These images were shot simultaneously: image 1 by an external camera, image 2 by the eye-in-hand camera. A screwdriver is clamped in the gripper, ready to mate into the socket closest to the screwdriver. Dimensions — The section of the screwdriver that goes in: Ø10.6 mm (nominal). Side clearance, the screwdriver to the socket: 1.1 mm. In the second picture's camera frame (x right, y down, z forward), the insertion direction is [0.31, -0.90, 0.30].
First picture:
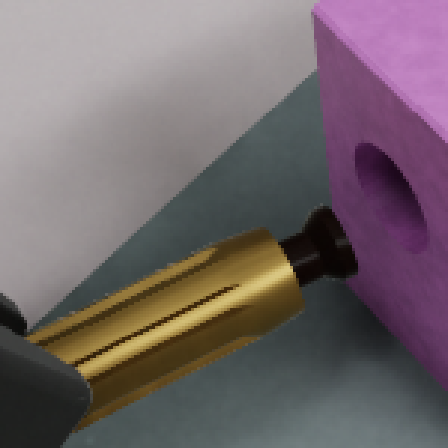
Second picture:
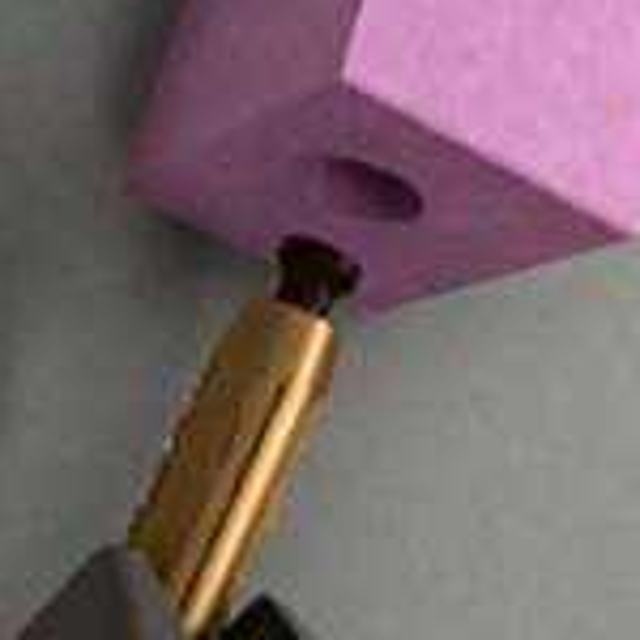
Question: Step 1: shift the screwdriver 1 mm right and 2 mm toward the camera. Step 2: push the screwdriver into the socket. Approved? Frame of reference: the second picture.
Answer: No. Tilt the screwdriver's back end 7 degrees right, pivoting on its leading end. Then make that move, and guide it straight in.
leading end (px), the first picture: [342, 238]
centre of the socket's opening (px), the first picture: [391, 198]
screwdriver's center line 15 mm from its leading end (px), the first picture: [210, 304]
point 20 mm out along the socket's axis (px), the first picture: [225, 294]
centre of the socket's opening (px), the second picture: [355, 189]
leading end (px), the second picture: [323, 255]
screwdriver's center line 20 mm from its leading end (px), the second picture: [230, 458]
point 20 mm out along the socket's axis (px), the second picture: [290, 400]
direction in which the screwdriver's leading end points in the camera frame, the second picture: [0.42, -0.86, 0.29]
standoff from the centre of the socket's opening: 6 mm
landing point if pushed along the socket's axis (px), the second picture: [341, 193]
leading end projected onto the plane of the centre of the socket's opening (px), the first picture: [391, 210]
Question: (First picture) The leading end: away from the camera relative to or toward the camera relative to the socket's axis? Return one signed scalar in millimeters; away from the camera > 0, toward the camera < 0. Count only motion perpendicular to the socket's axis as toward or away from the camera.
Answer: 2
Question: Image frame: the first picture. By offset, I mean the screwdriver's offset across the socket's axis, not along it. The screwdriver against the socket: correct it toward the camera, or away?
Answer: toward the camera
